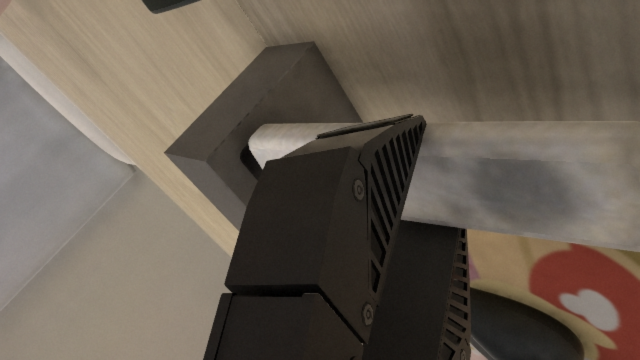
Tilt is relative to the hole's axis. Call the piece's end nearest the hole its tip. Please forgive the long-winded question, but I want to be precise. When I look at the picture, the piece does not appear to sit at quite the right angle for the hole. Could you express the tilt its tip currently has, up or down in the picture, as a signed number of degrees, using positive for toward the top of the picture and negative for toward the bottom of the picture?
-4°
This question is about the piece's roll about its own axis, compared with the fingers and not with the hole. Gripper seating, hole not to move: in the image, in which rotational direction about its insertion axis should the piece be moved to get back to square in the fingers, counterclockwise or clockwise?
Counterclockwise
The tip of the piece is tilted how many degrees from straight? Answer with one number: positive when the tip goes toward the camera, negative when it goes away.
+6°
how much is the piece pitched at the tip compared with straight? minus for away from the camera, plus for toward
+6°
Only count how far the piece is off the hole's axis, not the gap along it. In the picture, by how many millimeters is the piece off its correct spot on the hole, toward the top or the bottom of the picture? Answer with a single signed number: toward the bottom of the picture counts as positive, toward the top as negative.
-5 mm
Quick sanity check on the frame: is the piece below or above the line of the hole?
Above
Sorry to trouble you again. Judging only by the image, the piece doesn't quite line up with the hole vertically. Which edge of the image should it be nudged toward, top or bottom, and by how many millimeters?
Bottom, 5 mm
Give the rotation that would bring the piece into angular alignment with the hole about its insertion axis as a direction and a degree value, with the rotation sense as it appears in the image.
anticlockwise 5 deg
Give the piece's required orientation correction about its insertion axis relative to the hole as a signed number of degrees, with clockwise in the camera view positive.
-5°
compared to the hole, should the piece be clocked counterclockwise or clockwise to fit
counterclockwise
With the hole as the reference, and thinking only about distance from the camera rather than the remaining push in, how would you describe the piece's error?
Closer to the camera than the target
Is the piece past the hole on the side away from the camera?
No
